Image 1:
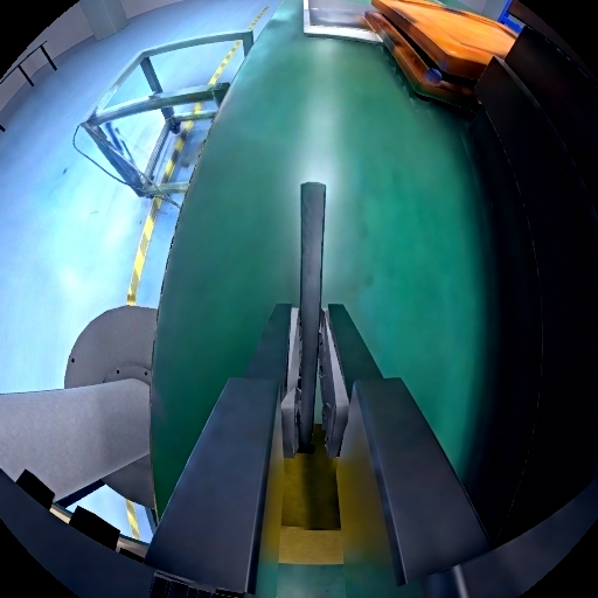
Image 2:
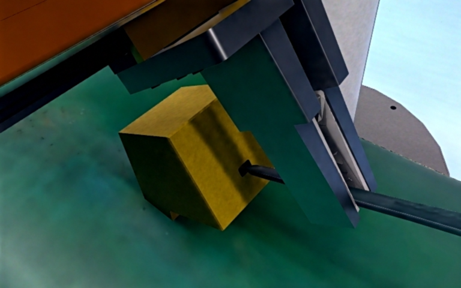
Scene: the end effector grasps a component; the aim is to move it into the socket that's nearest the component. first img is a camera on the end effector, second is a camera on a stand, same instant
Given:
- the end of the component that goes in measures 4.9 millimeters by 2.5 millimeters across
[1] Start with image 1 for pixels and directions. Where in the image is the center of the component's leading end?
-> [304, 448]

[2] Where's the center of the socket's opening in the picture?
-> [304, 448]

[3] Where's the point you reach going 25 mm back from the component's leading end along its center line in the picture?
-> [307, 380]

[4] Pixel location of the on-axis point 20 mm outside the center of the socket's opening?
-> [312, 403]

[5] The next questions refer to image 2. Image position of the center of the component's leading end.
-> [245, 167]

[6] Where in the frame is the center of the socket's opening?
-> [245, 168]

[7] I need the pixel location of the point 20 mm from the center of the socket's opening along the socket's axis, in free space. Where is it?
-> [284, 174]

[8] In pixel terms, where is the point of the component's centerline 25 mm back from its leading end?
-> [302, 182]

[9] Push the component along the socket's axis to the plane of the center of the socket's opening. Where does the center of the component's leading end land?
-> [245, 167]

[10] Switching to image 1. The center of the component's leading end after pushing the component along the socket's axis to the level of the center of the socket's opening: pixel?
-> [304, 448]

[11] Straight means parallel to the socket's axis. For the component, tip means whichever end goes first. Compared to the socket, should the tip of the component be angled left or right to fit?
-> Left.

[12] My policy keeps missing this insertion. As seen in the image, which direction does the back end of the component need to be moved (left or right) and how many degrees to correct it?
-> Right, 6 degrees

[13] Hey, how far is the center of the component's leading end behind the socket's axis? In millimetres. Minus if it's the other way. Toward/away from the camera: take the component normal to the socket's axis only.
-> -0.1

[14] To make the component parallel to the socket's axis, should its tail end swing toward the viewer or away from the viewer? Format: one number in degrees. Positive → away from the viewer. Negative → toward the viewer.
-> -10

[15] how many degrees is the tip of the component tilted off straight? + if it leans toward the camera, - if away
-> +10°

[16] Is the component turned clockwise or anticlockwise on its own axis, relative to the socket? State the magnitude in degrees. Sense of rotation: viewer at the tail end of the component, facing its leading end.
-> 0 degrees

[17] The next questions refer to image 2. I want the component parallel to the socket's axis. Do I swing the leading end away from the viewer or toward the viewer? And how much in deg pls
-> 11 degrees away

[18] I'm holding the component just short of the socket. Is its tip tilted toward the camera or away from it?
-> Toward the camera.
